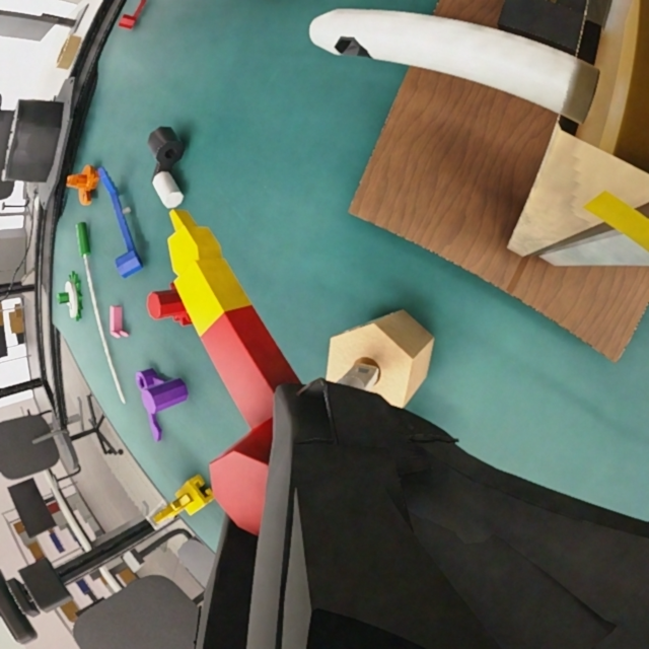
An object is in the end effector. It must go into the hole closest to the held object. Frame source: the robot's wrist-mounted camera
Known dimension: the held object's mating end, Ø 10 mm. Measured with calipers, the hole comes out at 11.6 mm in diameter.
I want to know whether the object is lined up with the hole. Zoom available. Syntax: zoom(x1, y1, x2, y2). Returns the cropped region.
zoom(310, 310, 420, 420)
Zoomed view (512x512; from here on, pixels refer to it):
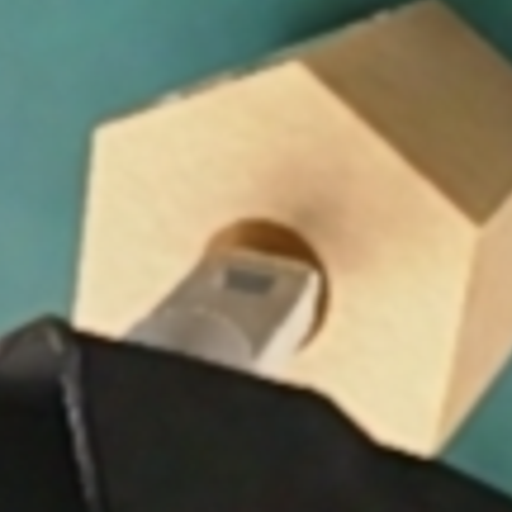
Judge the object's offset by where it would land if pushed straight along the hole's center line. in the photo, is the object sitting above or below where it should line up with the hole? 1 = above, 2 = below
1
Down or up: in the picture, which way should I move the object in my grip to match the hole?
down
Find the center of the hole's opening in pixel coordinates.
(261, 288)
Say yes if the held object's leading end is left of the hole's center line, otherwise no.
no
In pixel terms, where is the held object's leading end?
(274, 269)
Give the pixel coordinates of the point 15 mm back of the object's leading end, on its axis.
(219, 338)
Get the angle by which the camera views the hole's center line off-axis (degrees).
29 degrees
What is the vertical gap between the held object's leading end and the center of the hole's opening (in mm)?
1.4 mm
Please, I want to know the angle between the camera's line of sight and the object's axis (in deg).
23 degrees
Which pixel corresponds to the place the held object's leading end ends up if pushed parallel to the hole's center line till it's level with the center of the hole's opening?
(280, 264)
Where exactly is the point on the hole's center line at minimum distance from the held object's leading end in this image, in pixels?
(254, 293)
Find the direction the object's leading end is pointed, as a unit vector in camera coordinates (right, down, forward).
[0.37, -0.19, 0.91]
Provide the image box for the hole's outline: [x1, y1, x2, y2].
[194, 216, 331, 358]
